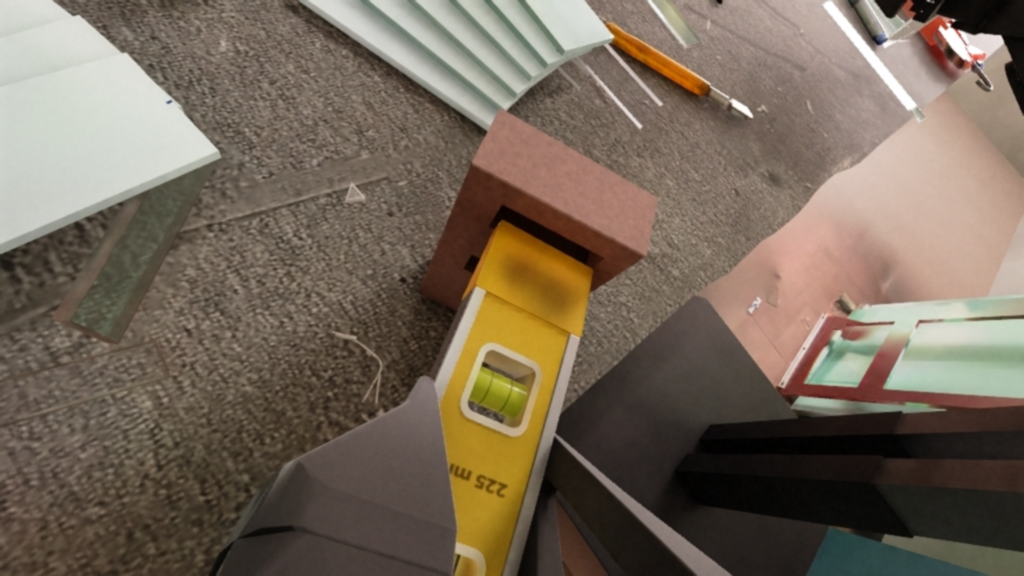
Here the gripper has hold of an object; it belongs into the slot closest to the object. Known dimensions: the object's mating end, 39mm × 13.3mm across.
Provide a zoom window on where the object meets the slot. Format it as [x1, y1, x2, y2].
[330, 100, 720, 490]
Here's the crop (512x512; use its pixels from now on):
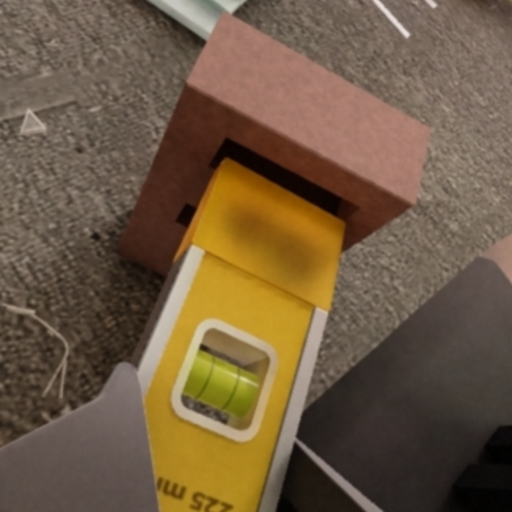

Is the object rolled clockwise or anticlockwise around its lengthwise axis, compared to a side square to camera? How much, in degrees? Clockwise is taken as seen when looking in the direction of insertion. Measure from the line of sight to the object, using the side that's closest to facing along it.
16° clockwise

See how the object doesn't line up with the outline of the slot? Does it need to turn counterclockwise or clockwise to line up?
counterclockwise

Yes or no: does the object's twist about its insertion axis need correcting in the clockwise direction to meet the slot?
No

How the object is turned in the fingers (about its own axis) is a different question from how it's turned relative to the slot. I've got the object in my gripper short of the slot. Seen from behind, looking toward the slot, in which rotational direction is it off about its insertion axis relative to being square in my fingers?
Counter-clockwise

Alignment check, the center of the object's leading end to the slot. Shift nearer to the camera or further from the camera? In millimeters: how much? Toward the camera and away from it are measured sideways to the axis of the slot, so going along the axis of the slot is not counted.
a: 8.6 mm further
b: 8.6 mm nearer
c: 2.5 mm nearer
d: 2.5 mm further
c

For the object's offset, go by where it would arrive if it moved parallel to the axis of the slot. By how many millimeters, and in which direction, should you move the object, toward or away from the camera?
2.5 mm toward the camera

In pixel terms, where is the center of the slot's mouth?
(283, 186)

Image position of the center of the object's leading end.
(281, 195)

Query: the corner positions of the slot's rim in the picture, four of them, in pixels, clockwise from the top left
(226, 136), (361, 207), (332, 229), (208, 166)

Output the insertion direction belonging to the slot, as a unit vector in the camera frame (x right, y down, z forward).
[0.31, -0.83, 0.46]

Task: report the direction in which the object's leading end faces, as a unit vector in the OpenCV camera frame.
[0.31, -0.83, 0.46]

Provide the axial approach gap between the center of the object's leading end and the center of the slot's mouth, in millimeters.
1.4

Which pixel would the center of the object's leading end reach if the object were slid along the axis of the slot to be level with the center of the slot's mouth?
(282, 191)
